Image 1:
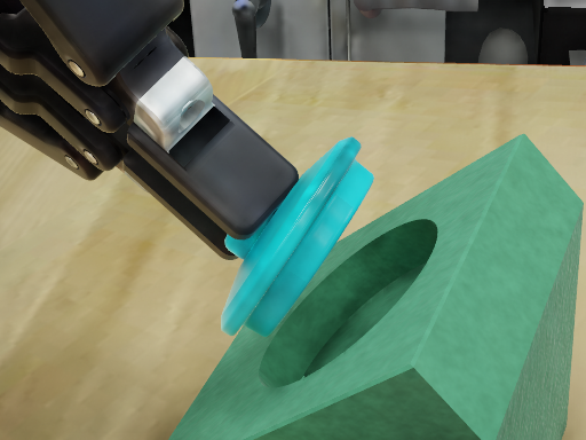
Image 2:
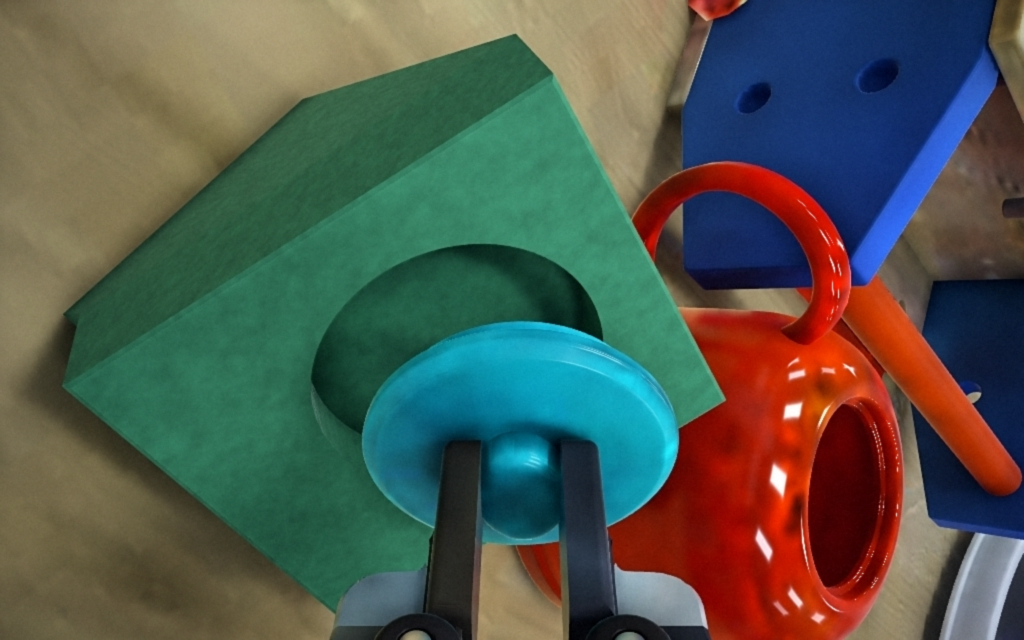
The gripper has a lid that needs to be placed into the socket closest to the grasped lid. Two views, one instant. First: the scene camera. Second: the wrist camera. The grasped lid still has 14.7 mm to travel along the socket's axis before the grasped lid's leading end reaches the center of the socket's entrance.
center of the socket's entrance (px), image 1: [345, 300]
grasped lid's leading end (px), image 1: [320, 257]
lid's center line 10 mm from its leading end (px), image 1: [286, 234]
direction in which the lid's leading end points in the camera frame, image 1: [0.83, 0.56, 0.01]
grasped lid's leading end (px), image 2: [519, 412]
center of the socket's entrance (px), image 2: [462, 375]
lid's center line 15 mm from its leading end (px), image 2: [519, 475]
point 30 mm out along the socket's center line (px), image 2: [498, 475]
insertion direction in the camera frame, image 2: [-0.26, -0.53, 0.81]
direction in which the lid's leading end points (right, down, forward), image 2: [0.00, -0.67, 0.75]
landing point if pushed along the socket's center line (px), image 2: [500, 367]
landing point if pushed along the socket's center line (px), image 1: [359, 299]
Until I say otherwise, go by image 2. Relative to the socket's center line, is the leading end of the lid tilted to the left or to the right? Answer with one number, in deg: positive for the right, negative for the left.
17
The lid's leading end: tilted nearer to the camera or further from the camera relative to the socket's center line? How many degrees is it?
4° nearer
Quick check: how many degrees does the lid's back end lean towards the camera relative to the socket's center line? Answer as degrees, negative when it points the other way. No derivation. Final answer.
-4
